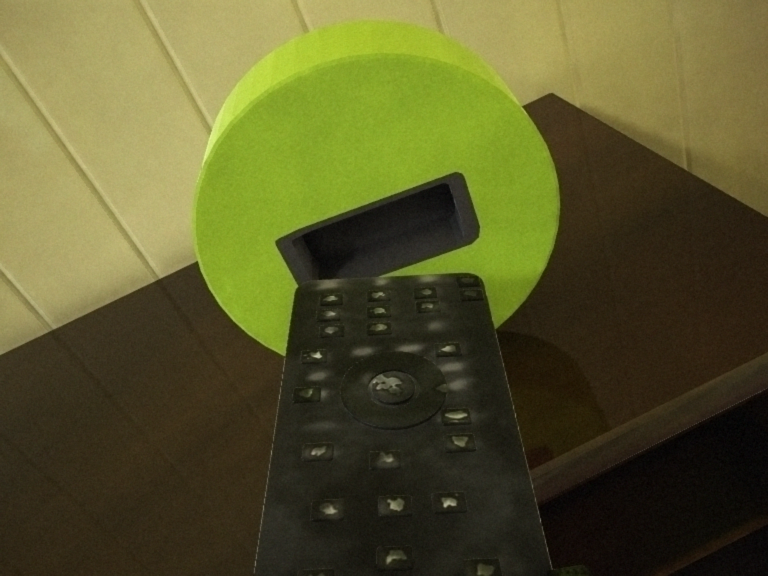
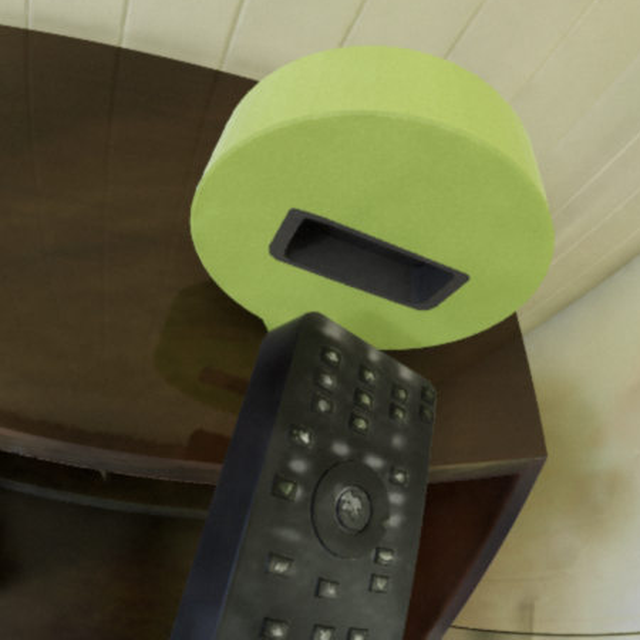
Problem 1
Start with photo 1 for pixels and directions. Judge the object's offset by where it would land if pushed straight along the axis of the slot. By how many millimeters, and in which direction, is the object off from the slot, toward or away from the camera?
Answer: 1.5 mm away from the camera

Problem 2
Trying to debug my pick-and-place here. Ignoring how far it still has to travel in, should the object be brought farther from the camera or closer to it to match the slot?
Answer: Closer

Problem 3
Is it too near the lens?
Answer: No

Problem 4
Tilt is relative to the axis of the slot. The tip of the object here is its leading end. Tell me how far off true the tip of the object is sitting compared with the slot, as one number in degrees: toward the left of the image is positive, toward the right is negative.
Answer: -4.5°

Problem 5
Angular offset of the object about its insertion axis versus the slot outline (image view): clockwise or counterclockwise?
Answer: clockwise

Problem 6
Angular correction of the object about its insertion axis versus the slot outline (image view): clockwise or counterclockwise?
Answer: counterclockwise
